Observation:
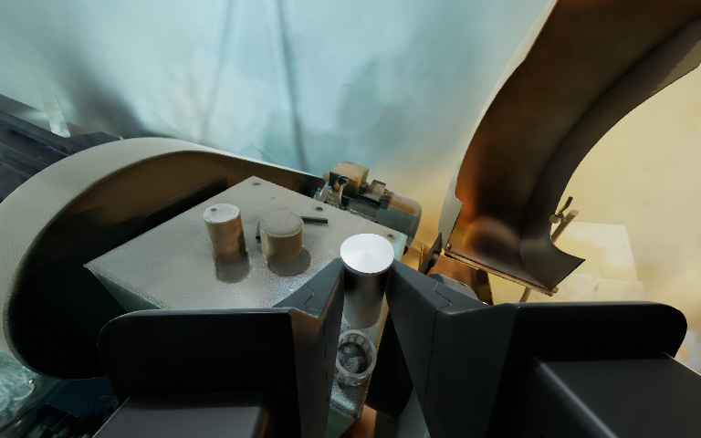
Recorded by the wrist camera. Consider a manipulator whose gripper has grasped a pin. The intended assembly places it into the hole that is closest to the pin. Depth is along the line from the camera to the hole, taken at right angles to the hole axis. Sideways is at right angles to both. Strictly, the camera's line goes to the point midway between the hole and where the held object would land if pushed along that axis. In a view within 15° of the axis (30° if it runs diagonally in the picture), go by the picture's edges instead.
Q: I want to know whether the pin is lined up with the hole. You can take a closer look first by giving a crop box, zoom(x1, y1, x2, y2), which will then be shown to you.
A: zoom(260, 210, 480, 430)
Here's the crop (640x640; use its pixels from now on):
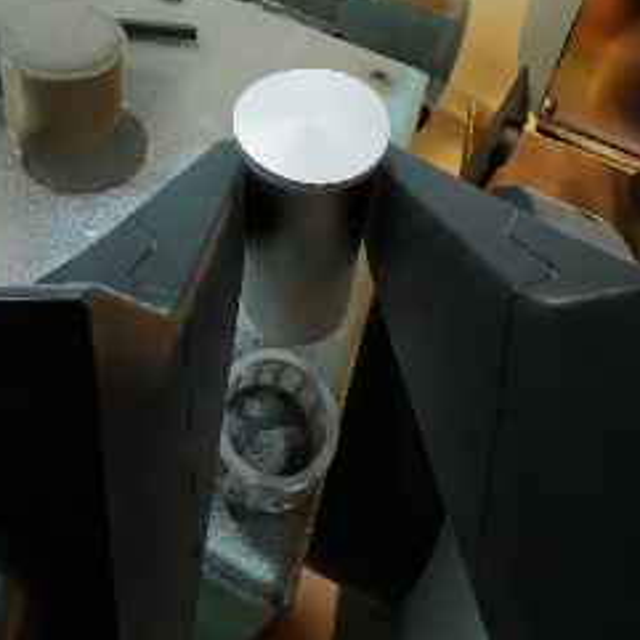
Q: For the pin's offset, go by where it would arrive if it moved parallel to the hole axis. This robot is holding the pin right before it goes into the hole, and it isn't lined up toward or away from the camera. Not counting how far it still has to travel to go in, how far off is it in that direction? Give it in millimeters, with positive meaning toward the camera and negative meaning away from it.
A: -10.5 mm
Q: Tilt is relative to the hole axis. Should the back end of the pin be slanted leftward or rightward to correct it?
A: It should be slanted rightward.
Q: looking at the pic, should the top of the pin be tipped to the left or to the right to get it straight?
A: right
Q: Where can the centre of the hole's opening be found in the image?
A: [276, 413]
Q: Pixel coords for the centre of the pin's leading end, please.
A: [295, 292]
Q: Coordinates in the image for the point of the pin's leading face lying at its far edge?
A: [315, 249]
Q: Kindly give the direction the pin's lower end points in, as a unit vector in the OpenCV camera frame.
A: [-0.02, 0.79, 0.61]
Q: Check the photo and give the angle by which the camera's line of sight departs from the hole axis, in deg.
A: 23°
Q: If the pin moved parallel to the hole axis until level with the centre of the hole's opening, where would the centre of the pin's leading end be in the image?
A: [271, 349]
